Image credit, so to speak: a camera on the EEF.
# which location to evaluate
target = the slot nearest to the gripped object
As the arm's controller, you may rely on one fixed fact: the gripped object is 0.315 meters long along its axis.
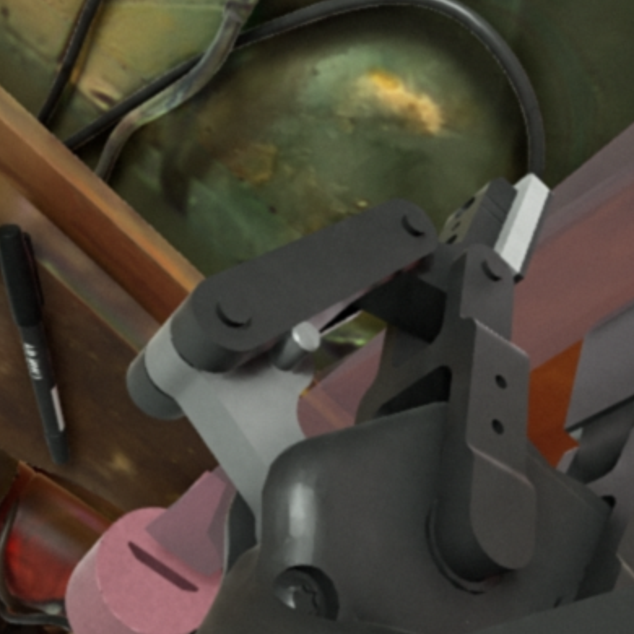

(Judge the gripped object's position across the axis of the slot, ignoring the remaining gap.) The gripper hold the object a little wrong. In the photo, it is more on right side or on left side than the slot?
Left side
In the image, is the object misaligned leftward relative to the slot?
Yes
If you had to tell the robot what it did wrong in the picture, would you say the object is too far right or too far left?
I'd say it's too far left.
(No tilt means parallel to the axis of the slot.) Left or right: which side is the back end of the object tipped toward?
Right
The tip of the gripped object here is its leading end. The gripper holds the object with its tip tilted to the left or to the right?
The tip is tilted to the left.
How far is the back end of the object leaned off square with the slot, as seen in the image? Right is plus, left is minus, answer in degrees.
3°
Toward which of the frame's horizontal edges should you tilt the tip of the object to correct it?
Toward the bottom edge
